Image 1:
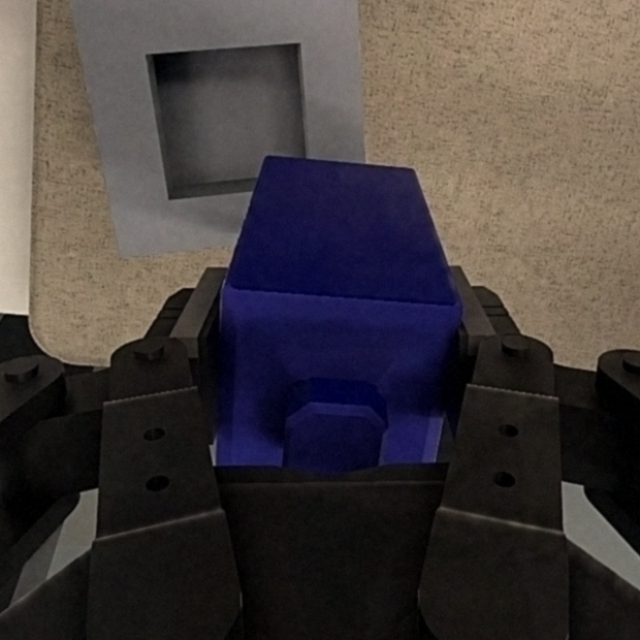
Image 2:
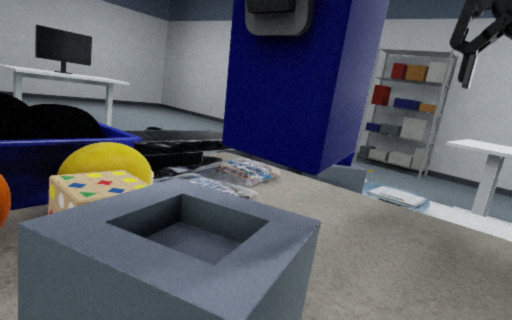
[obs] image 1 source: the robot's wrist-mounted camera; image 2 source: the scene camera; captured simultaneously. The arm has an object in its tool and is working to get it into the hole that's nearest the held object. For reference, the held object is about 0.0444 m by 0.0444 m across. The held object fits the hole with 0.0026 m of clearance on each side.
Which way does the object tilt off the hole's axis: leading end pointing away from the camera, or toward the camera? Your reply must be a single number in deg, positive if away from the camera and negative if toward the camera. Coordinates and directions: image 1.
0
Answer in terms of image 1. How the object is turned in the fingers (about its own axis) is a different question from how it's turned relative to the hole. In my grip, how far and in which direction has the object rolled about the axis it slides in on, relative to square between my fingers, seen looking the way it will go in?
6° clockwise
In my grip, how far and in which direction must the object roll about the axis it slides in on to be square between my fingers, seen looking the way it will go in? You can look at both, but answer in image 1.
6° counterclockwise
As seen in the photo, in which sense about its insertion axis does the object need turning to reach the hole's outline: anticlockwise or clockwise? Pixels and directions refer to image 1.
anticlockwise
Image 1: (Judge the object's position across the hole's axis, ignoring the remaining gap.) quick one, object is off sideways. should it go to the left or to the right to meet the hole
to the left
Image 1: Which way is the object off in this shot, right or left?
It's off to the right.
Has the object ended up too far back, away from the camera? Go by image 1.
Yes
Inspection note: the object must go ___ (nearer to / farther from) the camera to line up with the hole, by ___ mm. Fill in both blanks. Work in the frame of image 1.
Nearer to, 30.4 mm
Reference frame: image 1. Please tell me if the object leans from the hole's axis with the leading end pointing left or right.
right
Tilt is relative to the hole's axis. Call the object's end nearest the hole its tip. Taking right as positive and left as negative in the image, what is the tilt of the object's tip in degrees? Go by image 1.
8°
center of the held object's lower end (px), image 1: (333, 229)
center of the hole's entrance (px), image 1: (233, 123)
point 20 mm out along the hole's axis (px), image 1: (232, 138)
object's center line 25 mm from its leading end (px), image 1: (333, 268)
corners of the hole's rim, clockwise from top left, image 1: (144, 53), (301, 42), (312, 185), (168, 200)
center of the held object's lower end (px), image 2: (291, 148)
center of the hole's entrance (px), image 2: (195, 221)
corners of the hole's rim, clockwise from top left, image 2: (103, 222), (182, 193), (270, 221), (214, 266)
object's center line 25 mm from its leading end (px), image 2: (300, 92)
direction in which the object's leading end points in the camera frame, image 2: [-0.11, 0.93, 0.34]
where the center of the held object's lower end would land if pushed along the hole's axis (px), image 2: (278, 221)
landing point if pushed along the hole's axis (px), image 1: (319, 192)
